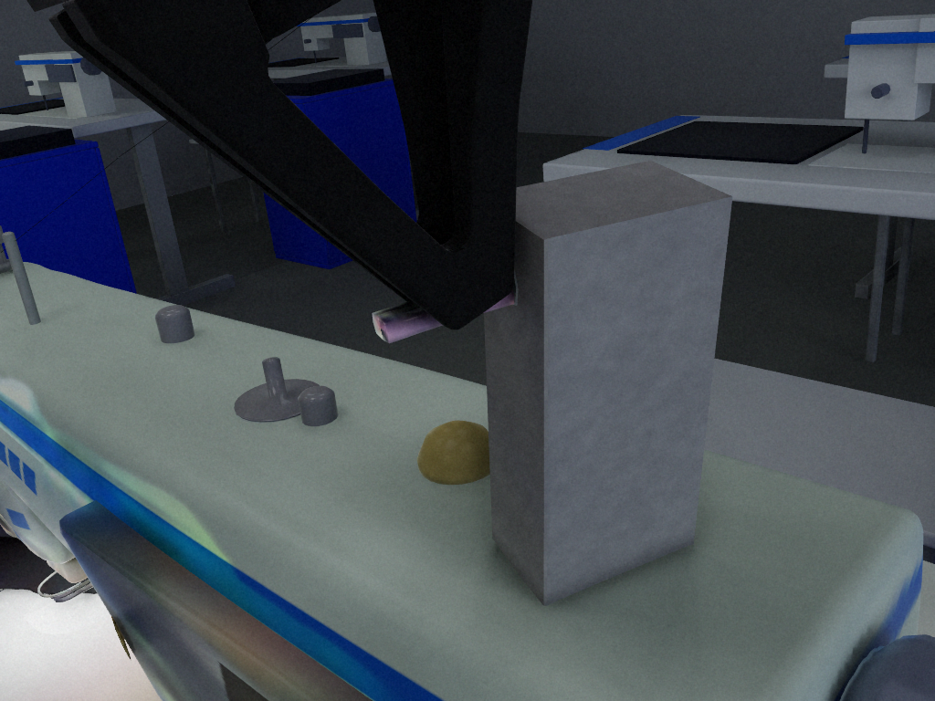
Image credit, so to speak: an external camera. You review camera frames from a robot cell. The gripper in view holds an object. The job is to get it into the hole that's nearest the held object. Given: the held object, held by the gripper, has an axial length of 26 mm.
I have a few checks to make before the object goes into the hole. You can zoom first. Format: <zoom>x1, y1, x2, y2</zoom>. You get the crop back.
<zoom>360, 180, 600, 420</zoom>
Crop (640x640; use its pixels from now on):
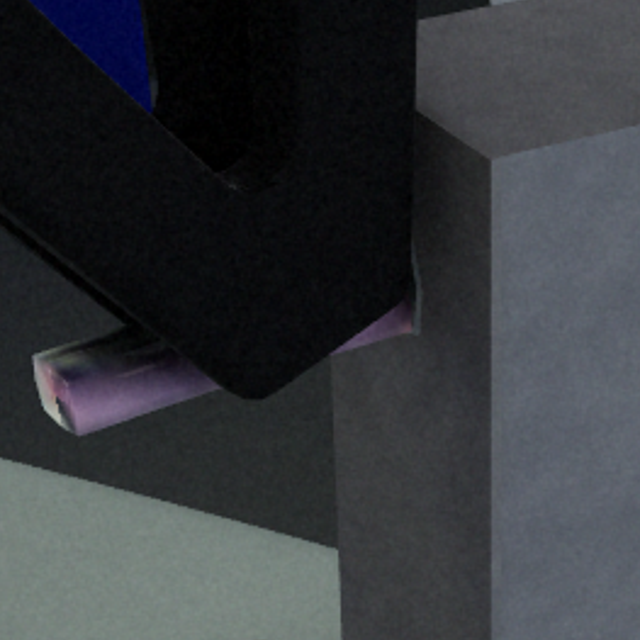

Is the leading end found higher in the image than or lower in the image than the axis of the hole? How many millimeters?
lower, 1.6 mm

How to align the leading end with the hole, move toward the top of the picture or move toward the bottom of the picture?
up

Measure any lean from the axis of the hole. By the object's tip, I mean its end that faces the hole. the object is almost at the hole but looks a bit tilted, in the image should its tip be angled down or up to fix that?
its tip should be angled down.

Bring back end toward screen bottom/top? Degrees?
Toward screen top, 3.2°

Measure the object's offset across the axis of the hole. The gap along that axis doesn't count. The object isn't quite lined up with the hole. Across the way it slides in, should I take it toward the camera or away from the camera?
away

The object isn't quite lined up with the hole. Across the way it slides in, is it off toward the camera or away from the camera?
toward

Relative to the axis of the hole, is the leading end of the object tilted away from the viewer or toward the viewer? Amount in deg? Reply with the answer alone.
toward, 1.2 degrees
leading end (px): (391, 290)
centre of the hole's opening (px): (382, 270)
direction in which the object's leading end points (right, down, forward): [0.90, -0.30, 0.33]
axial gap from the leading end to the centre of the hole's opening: 0.9 mm
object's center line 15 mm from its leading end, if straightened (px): (199, 338)
